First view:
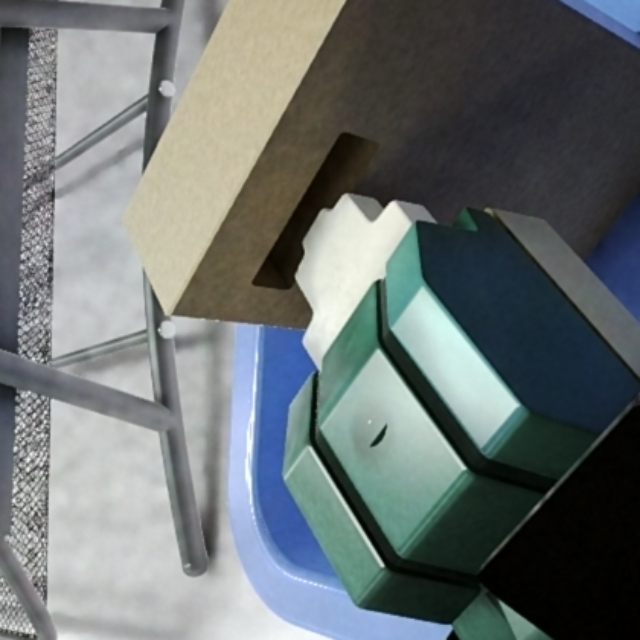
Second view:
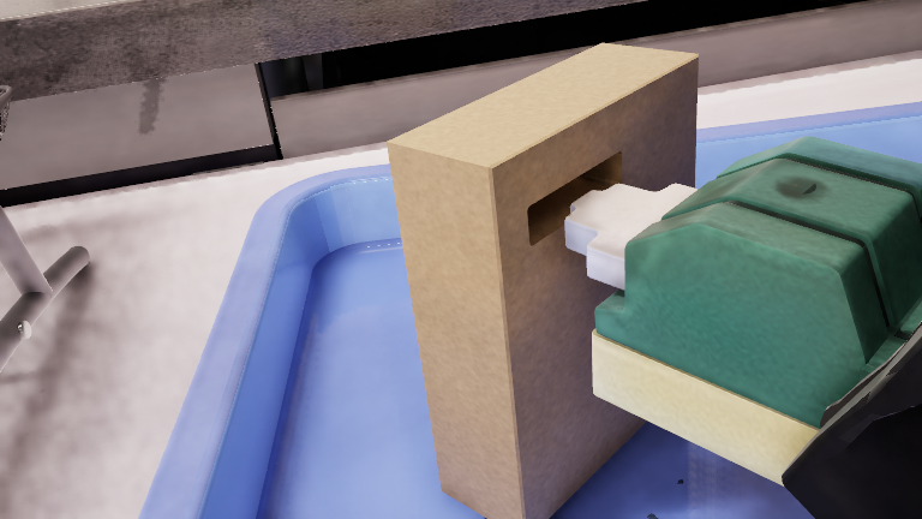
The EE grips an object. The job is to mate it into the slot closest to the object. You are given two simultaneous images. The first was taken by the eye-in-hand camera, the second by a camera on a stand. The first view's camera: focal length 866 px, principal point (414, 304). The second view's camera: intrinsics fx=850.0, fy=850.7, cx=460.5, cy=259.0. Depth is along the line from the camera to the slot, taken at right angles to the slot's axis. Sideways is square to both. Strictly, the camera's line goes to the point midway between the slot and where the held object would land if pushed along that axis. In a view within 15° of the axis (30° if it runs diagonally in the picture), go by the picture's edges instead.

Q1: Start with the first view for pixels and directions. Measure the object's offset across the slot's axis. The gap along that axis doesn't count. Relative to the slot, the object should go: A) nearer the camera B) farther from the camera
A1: A
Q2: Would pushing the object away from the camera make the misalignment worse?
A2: Yes
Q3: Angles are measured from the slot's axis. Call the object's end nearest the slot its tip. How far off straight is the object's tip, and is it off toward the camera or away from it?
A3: 2°, toward the camera
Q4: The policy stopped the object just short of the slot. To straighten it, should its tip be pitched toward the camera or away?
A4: Its tip should be pitched away from the camera.
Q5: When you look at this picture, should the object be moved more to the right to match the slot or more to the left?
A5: left
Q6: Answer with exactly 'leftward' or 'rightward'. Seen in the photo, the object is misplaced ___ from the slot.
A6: rightward
